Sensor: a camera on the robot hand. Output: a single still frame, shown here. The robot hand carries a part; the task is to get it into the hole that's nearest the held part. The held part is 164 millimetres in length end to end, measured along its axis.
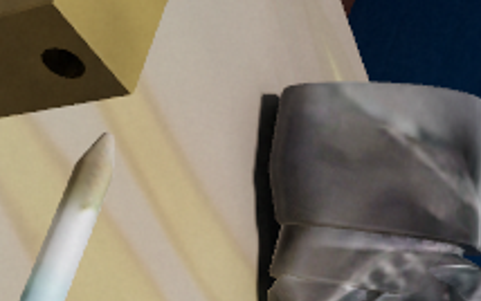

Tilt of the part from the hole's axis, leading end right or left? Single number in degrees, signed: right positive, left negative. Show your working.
Leading end at [108, 134]
20 mm back along its center line: [62, 256]
If it were straight, that would be at [64, 253]
The difference has a component of 0.5 px left
At about 7.4 px/mm, that's 0.5 / 7.4 = 0.1 mm
Its rear end leans asin(0.1 / 20) = 0° that way
Answer: 0
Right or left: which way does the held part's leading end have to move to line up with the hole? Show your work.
Leading end at [108, 134], hole at [63, 63]
Gap along the axis ≈ 8.3 mm
Pushed straight in, it lands at [125, 87]
Its miss has a component of 67.0 px right
Scale that way ≈ 6.87 px/mm
Offset = 67.0 / 6.87 = 9.8 mm
Answer: Left
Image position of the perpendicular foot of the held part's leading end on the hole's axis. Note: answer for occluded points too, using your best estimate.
[44, 109]
